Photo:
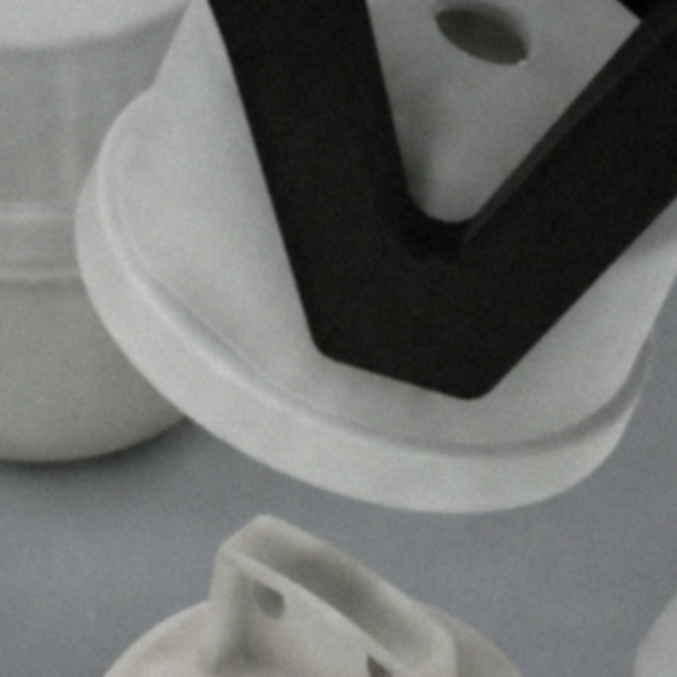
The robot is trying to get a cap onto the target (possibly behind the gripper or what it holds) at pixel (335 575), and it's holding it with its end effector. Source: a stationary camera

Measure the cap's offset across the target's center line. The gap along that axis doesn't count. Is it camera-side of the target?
No.
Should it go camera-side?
Yes.
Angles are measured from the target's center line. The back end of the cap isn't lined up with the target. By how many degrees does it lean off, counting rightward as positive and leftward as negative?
+19°
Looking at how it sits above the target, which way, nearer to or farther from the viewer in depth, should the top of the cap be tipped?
Toward the viewer
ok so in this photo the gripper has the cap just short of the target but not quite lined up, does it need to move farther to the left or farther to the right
farther to the left
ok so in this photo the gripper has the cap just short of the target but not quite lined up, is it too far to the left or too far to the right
too far to the right
